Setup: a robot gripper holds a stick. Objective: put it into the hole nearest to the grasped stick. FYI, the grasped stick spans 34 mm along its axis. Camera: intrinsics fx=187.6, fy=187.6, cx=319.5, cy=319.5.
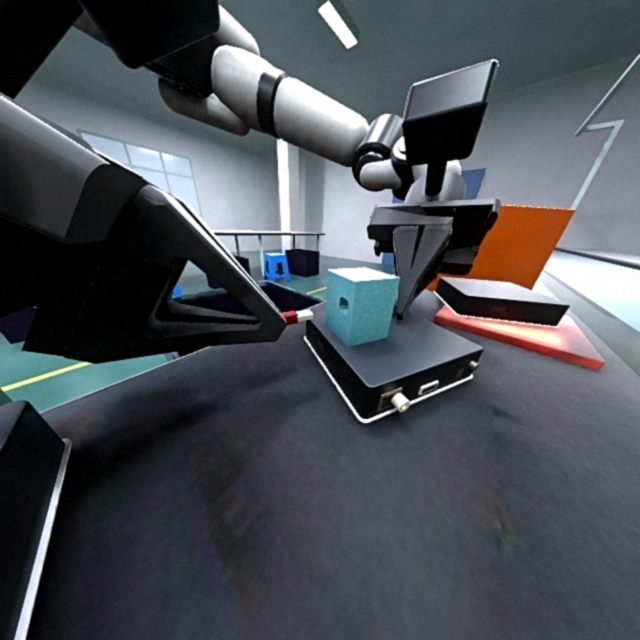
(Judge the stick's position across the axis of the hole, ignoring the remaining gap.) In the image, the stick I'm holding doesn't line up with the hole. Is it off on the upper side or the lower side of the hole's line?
lower
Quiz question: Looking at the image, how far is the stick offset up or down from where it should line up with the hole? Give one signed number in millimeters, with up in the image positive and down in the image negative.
-3 mm
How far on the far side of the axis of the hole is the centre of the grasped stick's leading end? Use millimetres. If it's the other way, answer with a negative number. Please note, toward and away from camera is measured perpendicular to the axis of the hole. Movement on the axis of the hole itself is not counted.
3
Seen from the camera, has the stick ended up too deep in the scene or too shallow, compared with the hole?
Too deep
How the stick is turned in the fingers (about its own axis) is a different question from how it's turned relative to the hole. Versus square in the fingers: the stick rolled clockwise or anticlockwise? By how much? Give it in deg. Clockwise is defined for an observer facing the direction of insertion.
Unclear from this view: somewhere between 17 degrees clockwise and 22 degrees anticlockwise. A closer look or another angle would help.
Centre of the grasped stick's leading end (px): [311, 314]
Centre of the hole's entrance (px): [343, 305]
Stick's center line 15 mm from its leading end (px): [289, 318]
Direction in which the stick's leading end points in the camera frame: [0.93, -0.18, 0.33]
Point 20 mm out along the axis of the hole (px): [317, 309]
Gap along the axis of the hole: 23 mm
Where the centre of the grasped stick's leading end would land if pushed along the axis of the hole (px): [342, 309]
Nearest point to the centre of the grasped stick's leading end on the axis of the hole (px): [312, 310]
